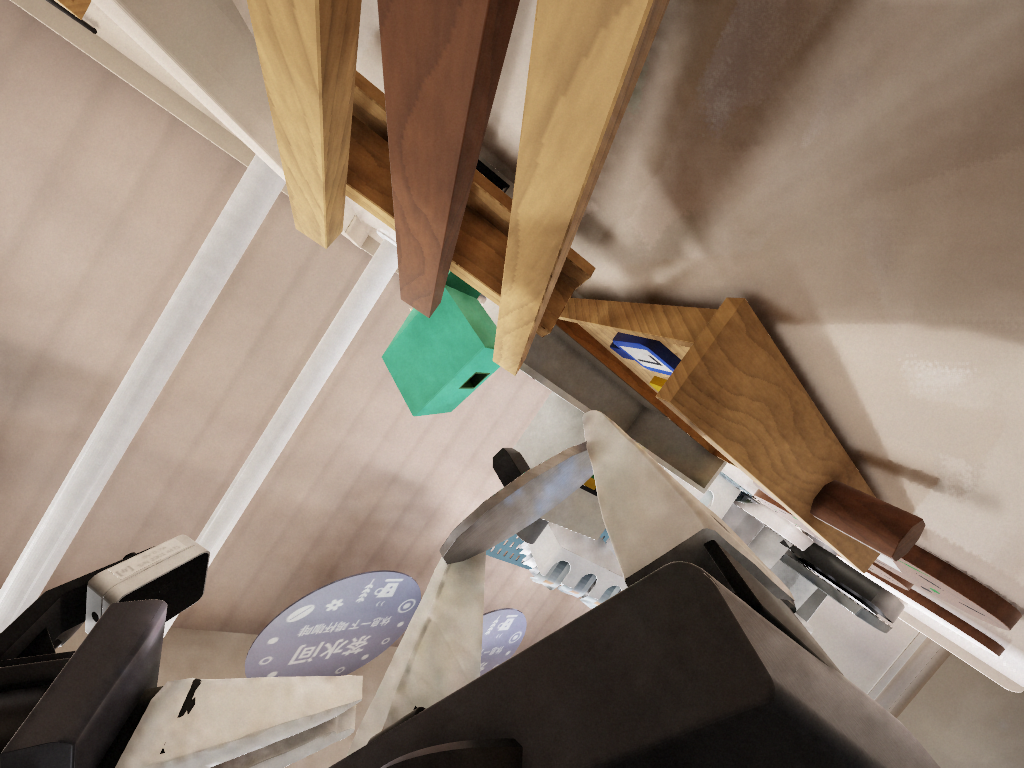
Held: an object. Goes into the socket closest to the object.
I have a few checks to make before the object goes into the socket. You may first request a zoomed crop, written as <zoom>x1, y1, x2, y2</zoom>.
<zoom>340, 310, 570, 540</zoom>
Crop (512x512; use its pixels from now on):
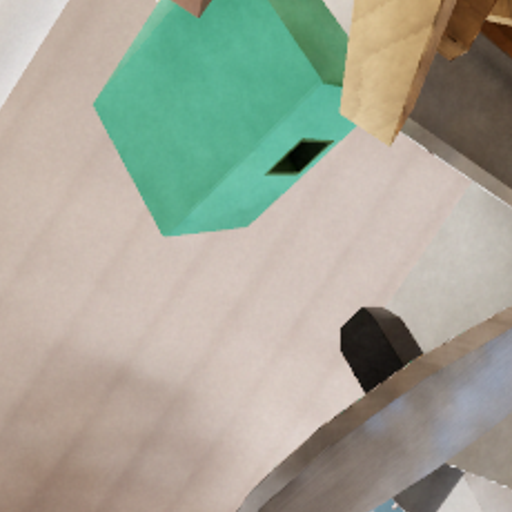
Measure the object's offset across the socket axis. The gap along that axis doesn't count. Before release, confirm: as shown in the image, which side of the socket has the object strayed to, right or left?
Left
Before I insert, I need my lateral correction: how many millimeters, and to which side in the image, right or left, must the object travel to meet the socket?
6.6 mm, right
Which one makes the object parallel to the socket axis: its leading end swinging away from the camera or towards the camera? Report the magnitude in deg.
13 degrees towards
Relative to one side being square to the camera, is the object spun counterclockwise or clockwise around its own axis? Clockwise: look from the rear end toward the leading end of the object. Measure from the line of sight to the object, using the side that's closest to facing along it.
counterclockwise
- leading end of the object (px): (360, 317)
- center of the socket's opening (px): (299, 157)
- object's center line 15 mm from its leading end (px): (400, 382)
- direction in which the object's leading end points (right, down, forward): [-0.51, -0.70, 0.50]
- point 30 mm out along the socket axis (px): (374, 275)
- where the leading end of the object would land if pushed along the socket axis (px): (273, 173)
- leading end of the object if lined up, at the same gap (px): (389, 298)
